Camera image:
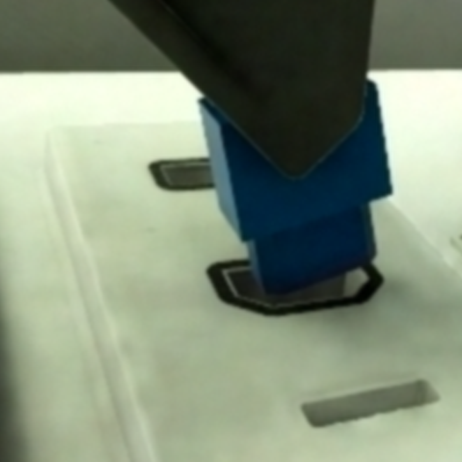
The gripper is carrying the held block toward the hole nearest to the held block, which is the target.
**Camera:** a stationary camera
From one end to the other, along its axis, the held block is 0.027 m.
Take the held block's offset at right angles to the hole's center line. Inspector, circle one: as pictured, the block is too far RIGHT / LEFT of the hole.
Right
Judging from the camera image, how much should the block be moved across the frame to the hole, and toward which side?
2.2 mm toward the left
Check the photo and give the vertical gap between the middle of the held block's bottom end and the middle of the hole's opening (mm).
2.9
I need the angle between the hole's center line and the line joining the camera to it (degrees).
60
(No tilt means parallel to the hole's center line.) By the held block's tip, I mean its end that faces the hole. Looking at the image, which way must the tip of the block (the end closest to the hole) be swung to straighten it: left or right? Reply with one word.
left
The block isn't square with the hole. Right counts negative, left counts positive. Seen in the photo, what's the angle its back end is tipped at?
15°
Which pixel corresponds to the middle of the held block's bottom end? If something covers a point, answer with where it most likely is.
(317,268)
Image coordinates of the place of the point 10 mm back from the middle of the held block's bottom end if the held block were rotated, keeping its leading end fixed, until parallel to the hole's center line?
(326,203)
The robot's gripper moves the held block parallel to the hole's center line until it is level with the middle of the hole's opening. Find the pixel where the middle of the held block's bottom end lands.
(315,286)
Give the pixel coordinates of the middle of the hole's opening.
(300,280)
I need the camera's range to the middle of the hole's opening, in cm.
14.4 cm
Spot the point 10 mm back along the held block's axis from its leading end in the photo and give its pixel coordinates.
(306,203)
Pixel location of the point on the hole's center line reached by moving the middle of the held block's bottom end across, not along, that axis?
(302,262)
